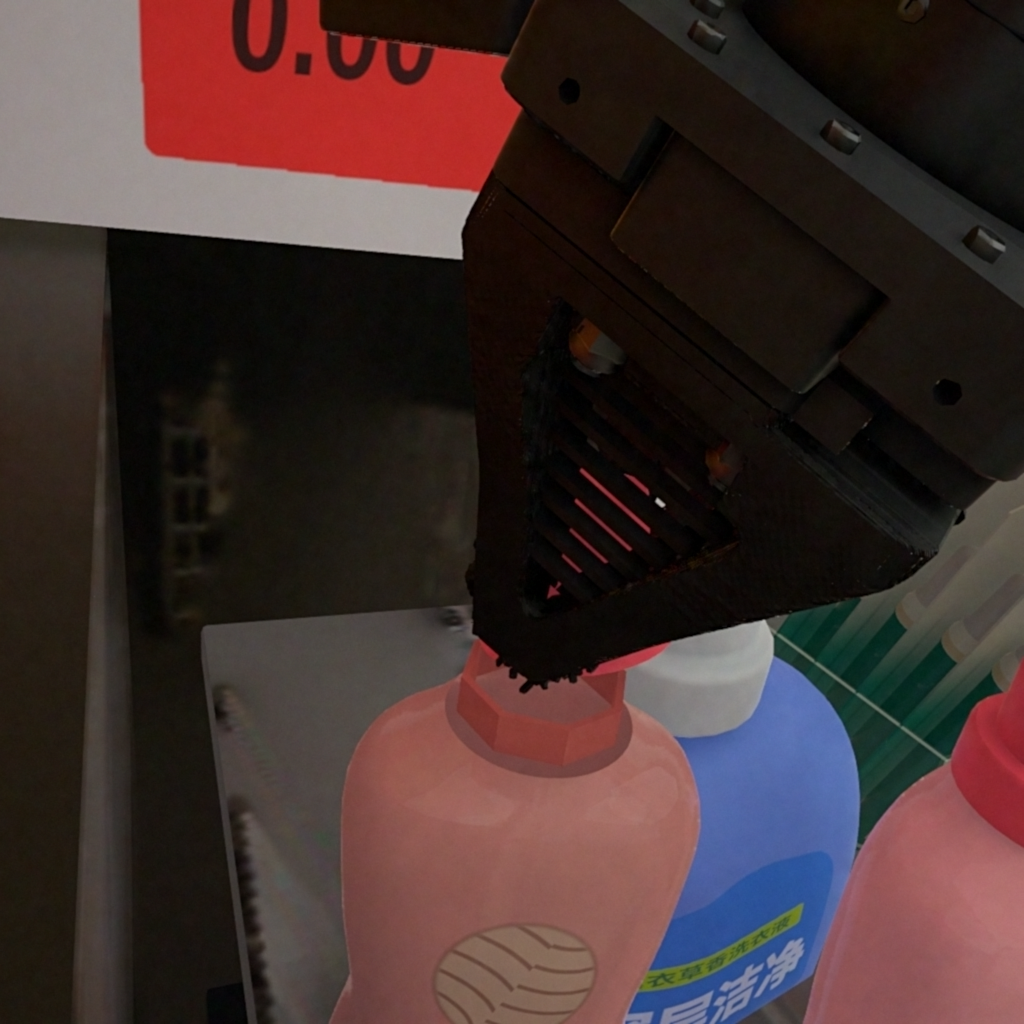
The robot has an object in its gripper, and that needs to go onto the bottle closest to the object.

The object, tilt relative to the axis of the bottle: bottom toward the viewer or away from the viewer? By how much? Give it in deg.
5° toward

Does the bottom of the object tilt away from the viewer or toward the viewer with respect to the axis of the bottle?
Toward

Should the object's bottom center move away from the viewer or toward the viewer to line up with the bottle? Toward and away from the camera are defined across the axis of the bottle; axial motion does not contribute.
Toward

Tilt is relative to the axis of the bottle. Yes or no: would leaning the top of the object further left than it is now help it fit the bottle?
no

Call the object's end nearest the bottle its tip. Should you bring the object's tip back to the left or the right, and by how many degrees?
The left, 13°

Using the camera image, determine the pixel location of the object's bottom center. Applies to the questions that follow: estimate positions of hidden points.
(576, 627)

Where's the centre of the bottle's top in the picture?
(545, 673)

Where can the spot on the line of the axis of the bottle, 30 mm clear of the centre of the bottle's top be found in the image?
(572, 526)

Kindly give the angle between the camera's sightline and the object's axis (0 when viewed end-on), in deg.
63

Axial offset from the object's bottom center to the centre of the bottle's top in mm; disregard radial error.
4.8 mm

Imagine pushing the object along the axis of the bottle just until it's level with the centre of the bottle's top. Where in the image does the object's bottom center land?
(572, 648)
